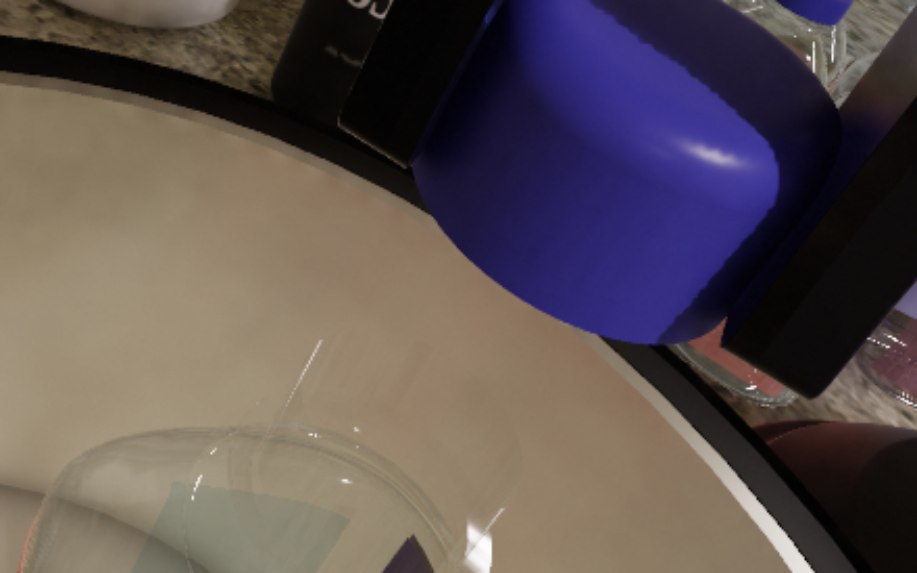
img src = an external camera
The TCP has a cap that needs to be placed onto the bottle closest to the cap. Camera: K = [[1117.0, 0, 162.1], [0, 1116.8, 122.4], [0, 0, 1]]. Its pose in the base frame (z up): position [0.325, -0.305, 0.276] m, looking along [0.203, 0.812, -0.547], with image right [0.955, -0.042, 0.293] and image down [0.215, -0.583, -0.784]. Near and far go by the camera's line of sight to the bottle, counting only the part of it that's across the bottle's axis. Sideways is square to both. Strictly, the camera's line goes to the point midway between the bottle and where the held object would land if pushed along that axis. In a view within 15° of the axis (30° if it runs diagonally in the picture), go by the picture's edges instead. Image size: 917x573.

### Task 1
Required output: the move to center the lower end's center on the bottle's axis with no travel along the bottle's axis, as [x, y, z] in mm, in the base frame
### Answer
[-2.3, -0.1, 0.0]
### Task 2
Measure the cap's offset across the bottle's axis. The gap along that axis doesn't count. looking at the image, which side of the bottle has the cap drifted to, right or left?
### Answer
right
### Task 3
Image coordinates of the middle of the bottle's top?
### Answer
(411,417)
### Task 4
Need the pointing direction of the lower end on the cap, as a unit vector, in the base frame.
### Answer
[0.04, 0.07, -1.00]
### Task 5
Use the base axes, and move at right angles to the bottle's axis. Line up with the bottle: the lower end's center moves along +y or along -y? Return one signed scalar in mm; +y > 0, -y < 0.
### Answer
0
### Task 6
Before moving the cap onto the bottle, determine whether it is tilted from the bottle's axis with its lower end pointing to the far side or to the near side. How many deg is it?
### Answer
4.6° to the far side
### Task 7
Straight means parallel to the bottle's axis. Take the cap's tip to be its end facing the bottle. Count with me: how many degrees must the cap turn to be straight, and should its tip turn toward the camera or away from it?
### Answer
4.6 degrees, toward the camera.
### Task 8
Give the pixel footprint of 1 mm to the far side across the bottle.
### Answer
6.1
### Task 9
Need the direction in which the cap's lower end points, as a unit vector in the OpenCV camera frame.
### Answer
[-0.26, 0.75, 0.61]
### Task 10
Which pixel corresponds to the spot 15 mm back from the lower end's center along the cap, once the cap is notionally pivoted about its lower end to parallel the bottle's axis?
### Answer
(654,83)
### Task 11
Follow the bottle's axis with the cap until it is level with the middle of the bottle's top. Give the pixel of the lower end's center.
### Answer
(430,420)
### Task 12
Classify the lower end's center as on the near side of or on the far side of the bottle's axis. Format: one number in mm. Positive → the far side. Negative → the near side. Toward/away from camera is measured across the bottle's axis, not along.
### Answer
1
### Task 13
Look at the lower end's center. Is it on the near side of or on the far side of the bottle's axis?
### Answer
Far side
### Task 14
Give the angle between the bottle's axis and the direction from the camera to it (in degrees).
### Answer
49.4
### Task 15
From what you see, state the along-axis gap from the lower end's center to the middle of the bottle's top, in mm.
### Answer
30
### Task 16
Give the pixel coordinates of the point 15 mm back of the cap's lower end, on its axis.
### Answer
(653,88)
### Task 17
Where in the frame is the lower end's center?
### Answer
(568,212)
